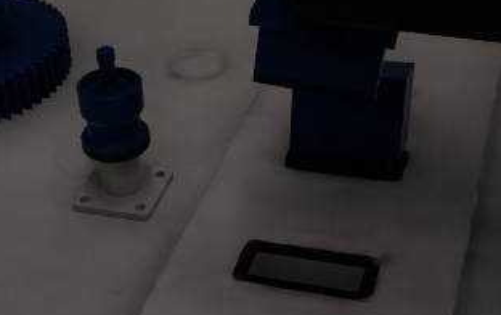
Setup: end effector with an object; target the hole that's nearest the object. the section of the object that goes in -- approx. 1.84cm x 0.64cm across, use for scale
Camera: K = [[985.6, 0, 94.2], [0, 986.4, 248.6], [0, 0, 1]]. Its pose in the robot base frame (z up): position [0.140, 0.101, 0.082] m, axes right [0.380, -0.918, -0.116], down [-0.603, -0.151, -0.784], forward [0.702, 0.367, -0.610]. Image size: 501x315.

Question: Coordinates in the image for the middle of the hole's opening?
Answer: (305, 269)
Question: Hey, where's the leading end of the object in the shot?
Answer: (315, 82)
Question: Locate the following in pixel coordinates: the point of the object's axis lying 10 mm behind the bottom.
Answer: (325, 23)
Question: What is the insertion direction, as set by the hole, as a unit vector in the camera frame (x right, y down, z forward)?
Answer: [0.12, 0.78, 0.61]
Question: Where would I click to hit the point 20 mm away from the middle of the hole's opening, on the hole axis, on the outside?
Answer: (307, 174)
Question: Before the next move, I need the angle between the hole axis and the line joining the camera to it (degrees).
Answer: 50°
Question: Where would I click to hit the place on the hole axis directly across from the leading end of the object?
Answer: (309, 91)
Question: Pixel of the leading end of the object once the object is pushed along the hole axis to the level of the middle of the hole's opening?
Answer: (311, 260)
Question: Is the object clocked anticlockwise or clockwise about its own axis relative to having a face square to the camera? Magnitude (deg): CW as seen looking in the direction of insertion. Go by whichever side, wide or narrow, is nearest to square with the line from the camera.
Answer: clockwise, 6°
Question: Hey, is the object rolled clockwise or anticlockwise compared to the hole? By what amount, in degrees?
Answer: anticlockwise, 2°
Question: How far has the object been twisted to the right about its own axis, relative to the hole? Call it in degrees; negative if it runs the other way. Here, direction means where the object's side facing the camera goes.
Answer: 2
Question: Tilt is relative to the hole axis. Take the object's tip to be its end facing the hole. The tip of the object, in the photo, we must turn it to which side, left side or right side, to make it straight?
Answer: right
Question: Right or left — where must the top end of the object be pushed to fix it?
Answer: It must be pushed to the left.
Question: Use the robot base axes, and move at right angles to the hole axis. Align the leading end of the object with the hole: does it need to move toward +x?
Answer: no
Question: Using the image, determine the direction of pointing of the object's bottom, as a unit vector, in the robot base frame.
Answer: [-0.03, 0.12, -0.99]
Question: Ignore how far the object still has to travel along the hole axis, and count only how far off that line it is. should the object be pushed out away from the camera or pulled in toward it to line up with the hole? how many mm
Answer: pulled in toward the camera, 2.5 mm
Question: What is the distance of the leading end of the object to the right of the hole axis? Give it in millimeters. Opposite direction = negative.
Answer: 0.9
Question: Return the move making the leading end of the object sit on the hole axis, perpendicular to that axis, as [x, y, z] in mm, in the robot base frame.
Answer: [-2.7, 0.4, 0.0]
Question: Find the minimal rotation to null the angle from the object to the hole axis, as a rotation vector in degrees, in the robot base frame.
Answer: [-7, -2, 0]
